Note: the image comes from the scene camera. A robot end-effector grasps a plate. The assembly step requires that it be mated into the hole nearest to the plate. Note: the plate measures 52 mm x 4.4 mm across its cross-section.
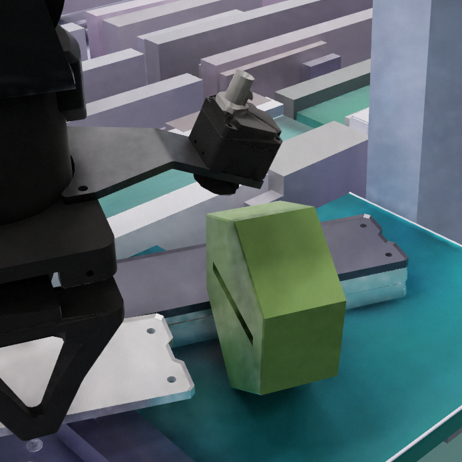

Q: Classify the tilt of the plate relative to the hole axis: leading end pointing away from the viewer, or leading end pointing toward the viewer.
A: Away

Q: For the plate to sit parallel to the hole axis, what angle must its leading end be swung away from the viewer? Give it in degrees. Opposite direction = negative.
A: -3

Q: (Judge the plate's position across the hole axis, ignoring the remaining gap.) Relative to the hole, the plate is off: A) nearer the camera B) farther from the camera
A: B

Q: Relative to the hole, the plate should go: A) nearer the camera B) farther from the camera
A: A

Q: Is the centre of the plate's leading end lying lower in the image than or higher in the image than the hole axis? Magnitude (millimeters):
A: 16.5 mm lower

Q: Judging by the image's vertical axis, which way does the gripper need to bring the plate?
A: Up

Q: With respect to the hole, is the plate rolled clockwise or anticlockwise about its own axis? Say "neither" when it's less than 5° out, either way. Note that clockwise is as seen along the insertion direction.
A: neither
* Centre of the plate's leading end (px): [178, 352]
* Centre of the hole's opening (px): [232, 302]
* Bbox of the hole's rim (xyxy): [212, 260, 253, 346]
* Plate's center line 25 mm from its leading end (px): [122, 363]
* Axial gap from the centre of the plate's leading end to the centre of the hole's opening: 23.6 mm
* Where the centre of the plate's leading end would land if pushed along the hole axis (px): [230, 341]
